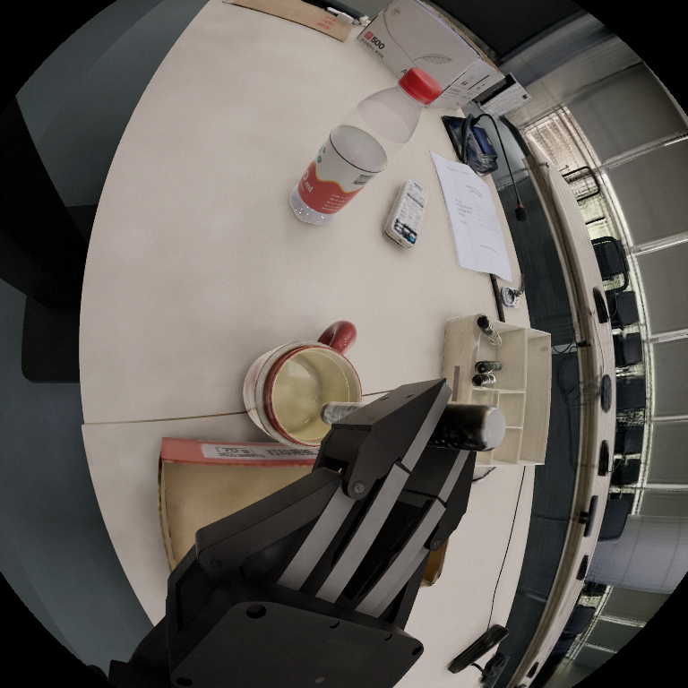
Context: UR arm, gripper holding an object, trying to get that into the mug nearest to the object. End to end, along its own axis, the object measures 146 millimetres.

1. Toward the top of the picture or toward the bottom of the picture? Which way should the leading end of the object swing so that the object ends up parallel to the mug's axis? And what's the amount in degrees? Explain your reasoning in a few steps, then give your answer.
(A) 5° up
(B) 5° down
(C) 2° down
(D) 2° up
Leading end at [327, 412]
50 mm back along its center line: [358, 417]
If it were straight, that would be at [362, 420]
The difference has a component of 2.5 px toward the top of the picture
At about 1.63 px/mm, that's 2.5 / 1.63 = 1.5 mm
Its back end leans asin(1.5 / 50) = 2° that way, so its leading end points toward the bottom of the picture
=> D

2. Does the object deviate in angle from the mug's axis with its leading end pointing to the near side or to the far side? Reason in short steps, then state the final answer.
If it were straight, the object would be seen about 26° from end-on
It's seen about 23° from end-on
Its back end leans 26 - 23 = 3° to the near side, so its leading end points to the far side
=> far side

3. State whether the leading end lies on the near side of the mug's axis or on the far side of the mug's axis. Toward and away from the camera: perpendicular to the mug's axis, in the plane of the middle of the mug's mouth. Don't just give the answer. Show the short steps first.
Leading end at [327, 412], mug at [319, 396]
Gap along the axis ≈ 2.5 mm
Pushed straight in, it lands at [325, 412]
Its miss has a component of 8.5 px to the far side
Scale that way ≈ 1.18 px/mm
Offset = 8.5 / 1.18 = 7.2 mm
=> far side

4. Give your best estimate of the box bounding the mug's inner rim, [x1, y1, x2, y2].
[273, 349, 360, 443]

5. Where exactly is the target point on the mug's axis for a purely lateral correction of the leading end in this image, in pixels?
[320, 397]
